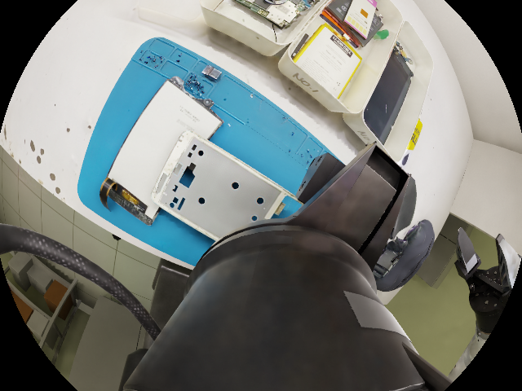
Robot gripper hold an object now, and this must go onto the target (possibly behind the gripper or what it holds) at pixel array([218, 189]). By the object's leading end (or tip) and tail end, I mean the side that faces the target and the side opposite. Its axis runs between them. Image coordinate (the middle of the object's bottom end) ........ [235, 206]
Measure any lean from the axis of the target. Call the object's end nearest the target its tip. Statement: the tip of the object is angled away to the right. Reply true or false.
true
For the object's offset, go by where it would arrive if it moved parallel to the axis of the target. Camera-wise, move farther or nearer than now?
Nearer
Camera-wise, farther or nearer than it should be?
Farther
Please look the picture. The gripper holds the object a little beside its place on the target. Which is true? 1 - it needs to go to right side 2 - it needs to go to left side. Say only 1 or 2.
2
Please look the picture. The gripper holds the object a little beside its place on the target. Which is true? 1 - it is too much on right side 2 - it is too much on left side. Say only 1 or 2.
1
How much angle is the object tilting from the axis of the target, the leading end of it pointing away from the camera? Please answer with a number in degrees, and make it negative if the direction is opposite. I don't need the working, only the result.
8
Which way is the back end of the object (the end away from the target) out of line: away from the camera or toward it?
Toward it
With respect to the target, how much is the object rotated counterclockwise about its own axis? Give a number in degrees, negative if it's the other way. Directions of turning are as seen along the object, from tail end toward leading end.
1
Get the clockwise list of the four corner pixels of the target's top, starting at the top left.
[151, 31], [363, 183], [275, 293], [74, 198]
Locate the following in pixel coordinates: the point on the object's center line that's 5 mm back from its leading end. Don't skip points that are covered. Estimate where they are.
[234, 207]
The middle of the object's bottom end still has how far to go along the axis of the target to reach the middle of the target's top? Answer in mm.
Unclear from this far: probably 12 to 32 mm. A closer look would help.
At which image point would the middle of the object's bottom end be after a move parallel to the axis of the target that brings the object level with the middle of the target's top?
[232, 197]
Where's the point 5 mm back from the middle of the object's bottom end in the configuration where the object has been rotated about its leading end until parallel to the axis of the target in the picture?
[235, 208]
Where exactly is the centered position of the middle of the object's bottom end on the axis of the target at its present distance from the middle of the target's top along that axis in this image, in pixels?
[218, 198]
